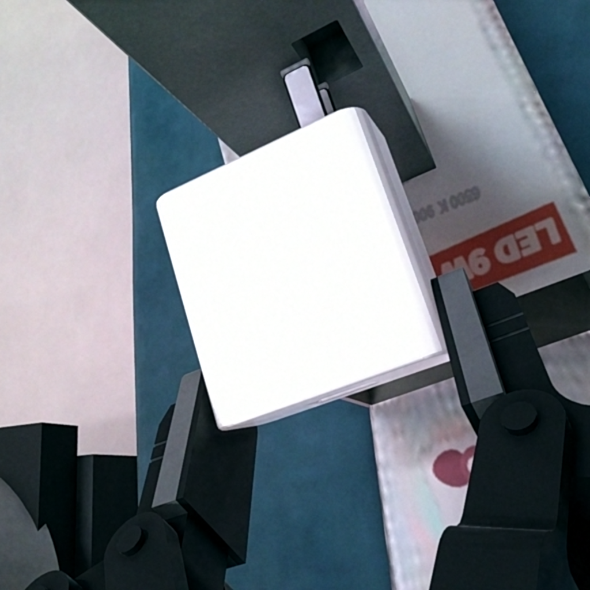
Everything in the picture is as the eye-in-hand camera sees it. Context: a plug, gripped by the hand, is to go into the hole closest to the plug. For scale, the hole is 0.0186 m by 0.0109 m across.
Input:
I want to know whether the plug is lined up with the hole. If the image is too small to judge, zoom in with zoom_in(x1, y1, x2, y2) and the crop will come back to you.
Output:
zoom_in(150, 0, 480, 330)
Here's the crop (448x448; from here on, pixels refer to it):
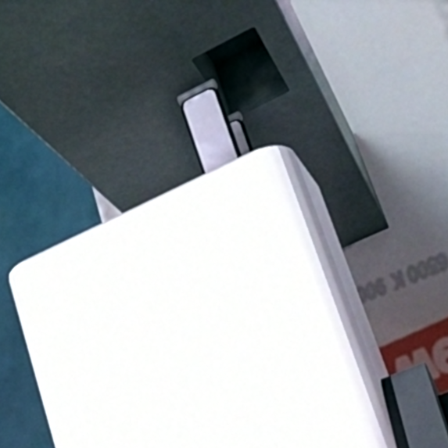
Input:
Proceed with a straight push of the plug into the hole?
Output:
Not yet. Tilt the plug's back end 7° toward the camera, pivoting on its leading end. Move the plug 6.6 mm right and 1.6 mm toward the camera. Then slide it straight in.
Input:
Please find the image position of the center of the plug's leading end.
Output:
(209, 104)
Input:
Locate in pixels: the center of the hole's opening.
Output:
(242, 75)
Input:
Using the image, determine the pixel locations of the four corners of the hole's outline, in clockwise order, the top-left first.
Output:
(190, 59), (254, 26), (290, 91), (232, 119)
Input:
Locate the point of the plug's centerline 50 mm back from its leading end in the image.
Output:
(307, 386)
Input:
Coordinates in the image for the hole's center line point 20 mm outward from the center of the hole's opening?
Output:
(277, 177)
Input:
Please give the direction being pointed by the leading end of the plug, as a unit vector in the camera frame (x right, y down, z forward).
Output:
[-0.30, -0.93, 0.23]
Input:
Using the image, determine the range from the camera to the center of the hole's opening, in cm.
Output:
16.0 cm
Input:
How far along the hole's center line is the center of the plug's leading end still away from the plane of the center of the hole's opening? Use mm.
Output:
1.7 mm
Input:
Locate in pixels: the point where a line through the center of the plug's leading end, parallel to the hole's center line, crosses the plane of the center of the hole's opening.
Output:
(206, 96)
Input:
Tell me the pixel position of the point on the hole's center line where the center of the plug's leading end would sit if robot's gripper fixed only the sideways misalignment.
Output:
(245, 84)
